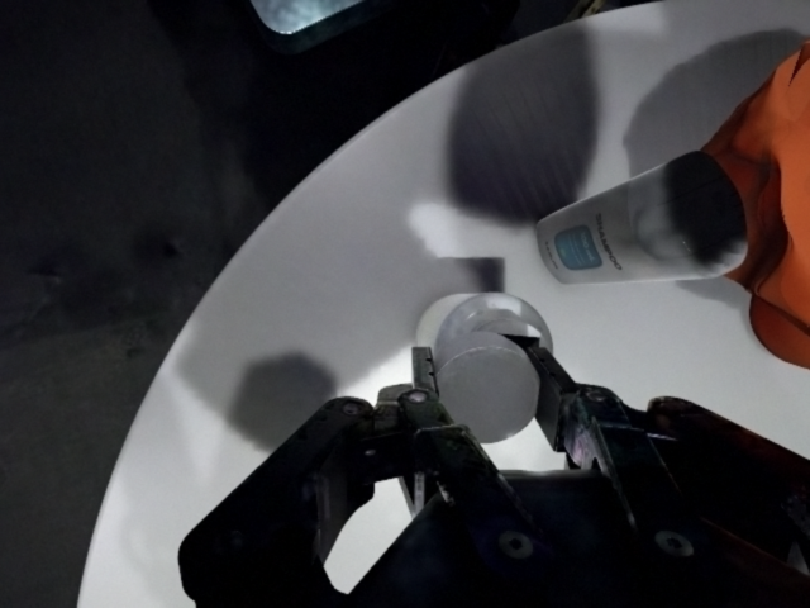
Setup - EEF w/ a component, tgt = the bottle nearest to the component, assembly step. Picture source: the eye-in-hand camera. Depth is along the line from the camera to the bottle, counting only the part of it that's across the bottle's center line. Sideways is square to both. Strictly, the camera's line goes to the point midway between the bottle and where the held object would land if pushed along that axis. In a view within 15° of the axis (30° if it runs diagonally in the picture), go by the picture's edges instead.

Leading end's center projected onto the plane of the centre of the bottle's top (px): [473, 371]
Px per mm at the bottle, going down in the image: 2.5
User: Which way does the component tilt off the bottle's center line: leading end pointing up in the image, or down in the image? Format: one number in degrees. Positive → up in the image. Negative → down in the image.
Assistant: 19.6
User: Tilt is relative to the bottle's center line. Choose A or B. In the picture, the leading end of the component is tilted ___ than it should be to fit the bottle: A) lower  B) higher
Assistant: B
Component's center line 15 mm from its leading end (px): [485, 395]
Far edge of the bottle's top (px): [546, 378]
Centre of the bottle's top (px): [512, 360]
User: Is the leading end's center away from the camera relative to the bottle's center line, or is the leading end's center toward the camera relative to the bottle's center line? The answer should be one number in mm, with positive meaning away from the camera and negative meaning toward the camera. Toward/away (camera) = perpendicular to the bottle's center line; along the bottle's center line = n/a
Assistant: -12.6
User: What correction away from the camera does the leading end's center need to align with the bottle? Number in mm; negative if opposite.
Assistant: 12.6
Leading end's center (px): [477, 374]
